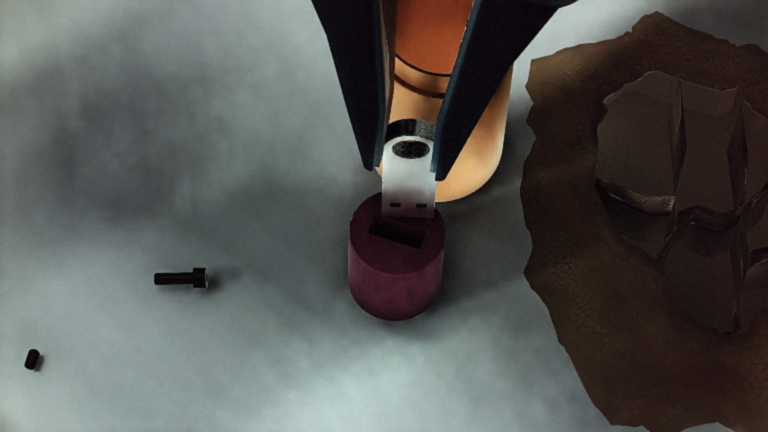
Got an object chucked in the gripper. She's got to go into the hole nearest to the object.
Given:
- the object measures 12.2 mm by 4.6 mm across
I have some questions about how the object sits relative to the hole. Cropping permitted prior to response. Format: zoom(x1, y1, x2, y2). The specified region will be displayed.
zoom(320, 90, 490, 260)
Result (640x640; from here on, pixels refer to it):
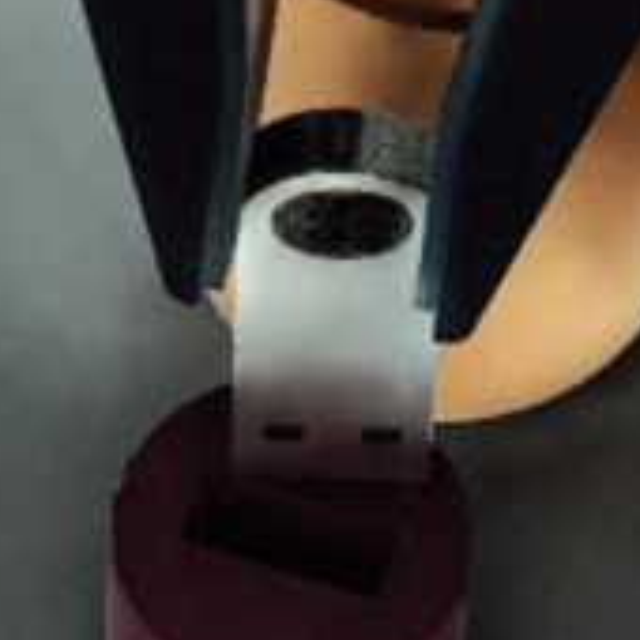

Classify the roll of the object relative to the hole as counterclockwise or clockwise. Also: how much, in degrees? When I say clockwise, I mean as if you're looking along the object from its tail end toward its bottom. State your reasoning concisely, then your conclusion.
Across its bottom, its midline runs from [231, 446] to [429, 450]
Matched to the hole, that would run from [237, 419] to [424, 477]
So it's rolled about 18° counterclockwise
=> Counterclockwise, 18 deg

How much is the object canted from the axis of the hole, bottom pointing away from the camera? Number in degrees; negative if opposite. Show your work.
If it were straight, the object would be seen about 26° from end-on
It's seen about 28° from end-on
Its tail end leans 28 - 26 = 2° farther from the camera, so its bottom points closer to the camera
=> -2

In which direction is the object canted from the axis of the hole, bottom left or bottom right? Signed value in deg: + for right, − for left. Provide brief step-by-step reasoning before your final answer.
Bottom at [330, 448]
30 mm back along its center line: [341, 214]
If it were straight, that would be at [345, 223]
The difference has a component of 4.2 px left
At about 16.91 px/mm, that's 4.2 / 16.91 = 0.2 mm
Its tail end leans asin(0.2 / 30) = 0° that way
=> 0

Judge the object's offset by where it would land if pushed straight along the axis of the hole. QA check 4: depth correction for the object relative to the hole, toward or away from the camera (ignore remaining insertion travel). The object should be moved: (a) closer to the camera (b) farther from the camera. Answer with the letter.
a

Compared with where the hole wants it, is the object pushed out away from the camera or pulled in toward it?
Pushed out

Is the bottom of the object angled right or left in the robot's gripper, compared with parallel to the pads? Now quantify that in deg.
Right, 1 deg

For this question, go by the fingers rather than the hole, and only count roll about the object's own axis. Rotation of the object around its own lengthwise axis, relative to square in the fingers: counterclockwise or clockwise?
Counterclockwise
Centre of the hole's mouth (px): [290, 533]
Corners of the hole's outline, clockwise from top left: [206, 466], [403, 528], [376, 601], [178, 538]
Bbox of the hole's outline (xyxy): [178, 466, 403, 601]
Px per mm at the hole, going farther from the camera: 14.6
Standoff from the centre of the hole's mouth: 1.7 mm
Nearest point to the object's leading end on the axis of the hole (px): [291, 521]
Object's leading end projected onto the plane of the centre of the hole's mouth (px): [329, 460]
